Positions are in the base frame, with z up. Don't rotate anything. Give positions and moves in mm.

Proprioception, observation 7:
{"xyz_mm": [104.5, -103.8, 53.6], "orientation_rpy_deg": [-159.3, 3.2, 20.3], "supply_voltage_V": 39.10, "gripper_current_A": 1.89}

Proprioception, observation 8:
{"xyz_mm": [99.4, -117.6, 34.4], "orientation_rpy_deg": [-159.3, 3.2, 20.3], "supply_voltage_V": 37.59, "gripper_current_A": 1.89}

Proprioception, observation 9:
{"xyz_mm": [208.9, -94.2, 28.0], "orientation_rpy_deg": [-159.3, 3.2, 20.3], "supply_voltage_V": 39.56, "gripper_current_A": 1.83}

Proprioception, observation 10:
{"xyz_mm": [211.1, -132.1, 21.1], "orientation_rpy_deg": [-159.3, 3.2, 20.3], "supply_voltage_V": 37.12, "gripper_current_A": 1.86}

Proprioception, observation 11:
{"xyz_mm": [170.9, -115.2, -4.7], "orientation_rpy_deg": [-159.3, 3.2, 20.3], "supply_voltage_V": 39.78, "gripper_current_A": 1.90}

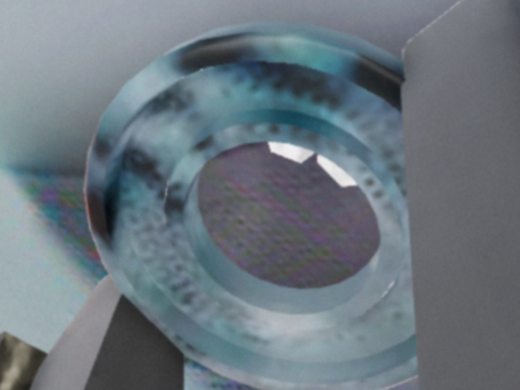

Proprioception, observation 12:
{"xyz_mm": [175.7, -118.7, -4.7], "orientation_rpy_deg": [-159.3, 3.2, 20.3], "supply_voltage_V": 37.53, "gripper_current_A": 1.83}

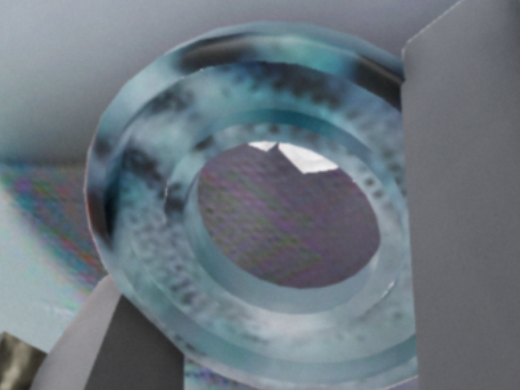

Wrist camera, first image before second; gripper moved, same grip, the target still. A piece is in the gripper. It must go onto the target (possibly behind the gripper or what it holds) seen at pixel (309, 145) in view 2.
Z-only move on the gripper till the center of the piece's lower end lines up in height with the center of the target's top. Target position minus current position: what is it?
[0.0, 0.0, -19.7]
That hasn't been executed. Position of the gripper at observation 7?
[104.5, -103.8, 53.6]
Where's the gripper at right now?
[175.7, -118.7, -4.7]
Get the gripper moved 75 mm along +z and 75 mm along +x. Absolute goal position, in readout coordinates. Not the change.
[250.7, -118.7, 70.3]
